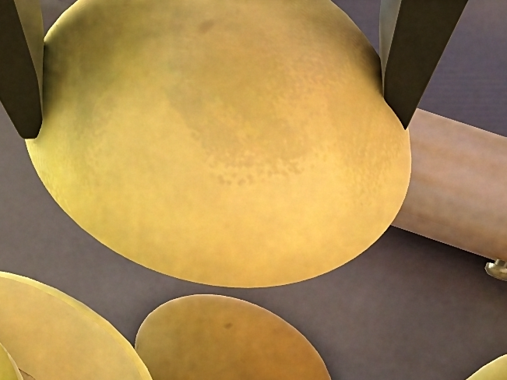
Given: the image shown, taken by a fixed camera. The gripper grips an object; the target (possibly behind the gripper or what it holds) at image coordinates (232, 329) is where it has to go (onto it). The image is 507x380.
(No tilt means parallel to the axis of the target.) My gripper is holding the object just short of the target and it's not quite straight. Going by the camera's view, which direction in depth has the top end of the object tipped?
Toward the camera

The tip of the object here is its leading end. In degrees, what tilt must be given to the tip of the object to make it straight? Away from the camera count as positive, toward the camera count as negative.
-11°

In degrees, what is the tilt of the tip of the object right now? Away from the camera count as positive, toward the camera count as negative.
+11°

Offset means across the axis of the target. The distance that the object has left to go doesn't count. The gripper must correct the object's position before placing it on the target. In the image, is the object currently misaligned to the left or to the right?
To the left

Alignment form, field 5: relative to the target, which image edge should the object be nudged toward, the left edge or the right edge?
Right edge
